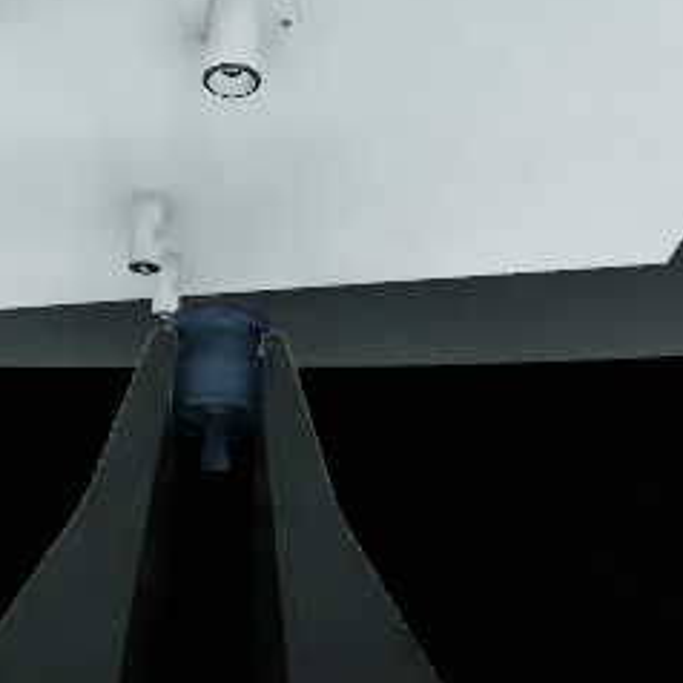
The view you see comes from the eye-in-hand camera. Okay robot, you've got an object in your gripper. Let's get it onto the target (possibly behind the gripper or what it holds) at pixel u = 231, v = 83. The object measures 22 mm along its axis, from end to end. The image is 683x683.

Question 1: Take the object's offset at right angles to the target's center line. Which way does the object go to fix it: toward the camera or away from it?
Toward the camera, 9.7 mm.
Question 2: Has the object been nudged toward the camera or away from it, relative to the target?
Away from it
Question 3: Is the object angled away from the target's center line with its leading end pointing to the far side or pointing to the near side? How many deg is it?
16 degrees to the far side
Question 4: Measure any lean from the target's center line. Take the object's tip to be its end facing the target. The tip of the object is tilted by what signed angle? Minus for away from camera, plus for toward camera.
-16°
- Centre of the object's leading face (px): (219, 323)
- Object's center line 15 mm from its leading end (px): (215, 424)
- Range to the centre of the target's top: 10.4 cm
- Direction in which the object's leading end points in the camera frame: [0.01, -0.84, 0.55]
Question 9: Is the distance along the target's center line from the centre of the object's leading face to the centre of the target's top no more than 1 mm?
No
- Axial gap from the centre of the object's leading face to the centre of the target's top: 32.9 mm
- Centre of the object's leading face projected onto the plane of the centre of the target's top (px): (228, 118)
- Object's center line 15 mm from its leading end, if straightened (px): (215, 432)
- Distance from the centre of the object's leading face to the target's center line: 9.7 mm
